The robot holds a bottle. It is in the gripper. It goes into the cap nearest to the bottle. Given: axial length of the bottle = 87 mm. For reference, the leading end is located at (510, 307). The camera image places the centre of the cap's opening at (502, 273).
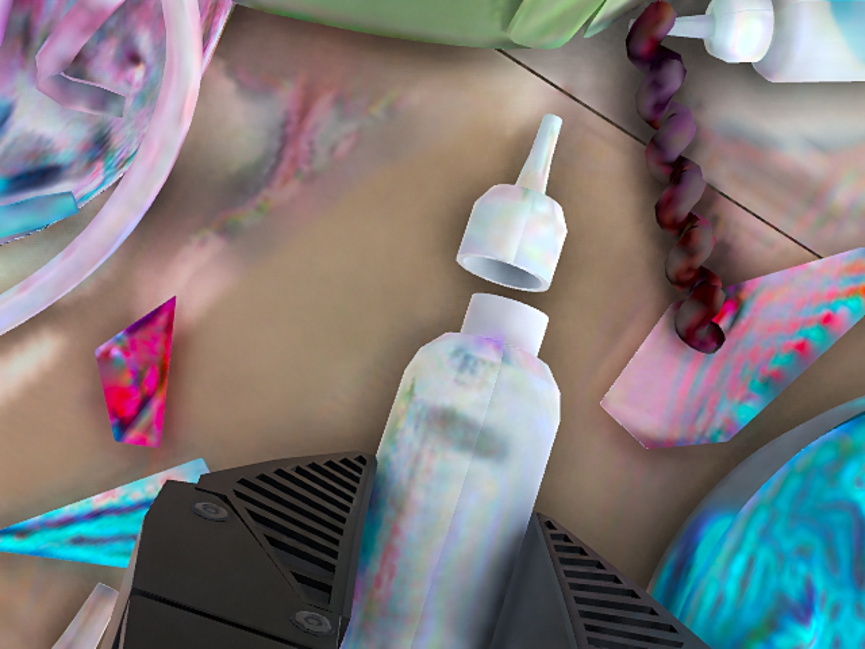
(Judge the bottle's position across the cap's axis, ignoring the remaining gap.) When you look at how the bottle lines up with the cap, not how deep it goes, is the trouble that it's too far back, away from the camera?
No
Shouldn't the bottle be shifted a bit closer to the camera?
No
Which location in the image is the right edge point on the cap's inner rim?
(542, 285)
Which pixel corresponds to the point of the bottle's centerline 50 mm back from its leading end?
(429, 559)
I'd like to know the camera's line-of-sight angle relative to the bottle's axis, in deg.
79 degrees
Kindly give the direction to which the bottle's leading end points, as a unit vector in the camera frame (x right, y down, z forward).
[0.31, -0.94, 0.15]
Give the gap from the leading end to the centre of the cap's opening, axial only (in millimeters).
8.0 mm
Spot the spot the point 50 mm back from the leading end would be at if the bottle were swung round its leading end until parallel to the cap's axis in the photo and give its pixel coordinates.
(428, 559)
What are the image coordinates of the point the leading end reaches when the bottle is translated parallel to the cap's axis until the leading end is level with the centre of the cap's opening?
(522, 269)
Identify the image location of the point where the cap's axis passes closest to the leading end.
(490, 309)
